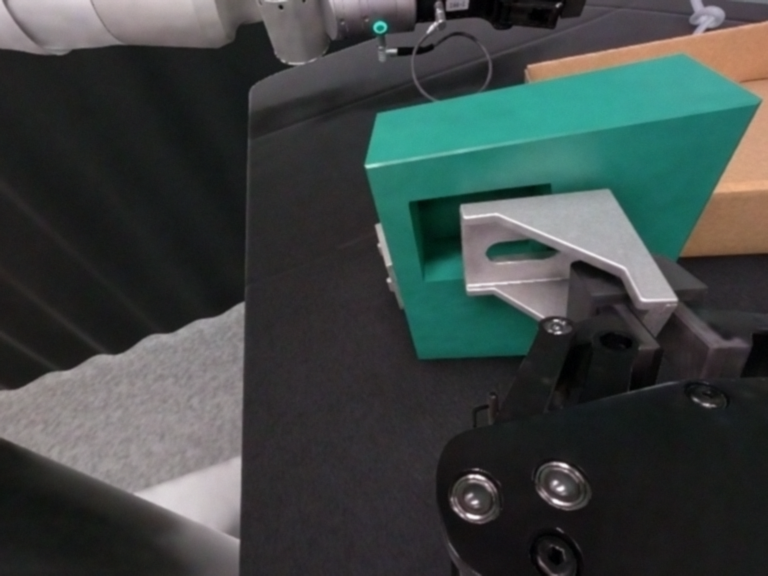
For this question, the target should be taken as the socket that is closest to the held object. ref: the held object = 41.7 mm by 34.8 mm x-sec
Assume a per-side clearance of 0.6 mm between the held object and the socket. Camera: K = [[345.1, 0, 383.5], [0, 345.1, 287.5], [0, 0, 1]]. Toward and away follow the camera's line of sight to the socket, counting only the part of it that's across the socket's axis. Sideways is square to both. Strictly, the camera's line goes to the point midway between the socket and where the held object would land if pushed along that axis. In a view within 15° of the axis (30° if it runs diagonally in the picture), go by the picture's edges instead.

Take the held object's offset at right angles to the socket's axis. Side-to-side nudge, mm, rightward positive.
-13.7 mm

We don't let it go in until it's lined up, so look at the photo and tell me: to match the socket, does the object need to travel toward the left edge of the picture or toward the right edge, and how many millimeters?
Toward the left edge, 13.7 mm
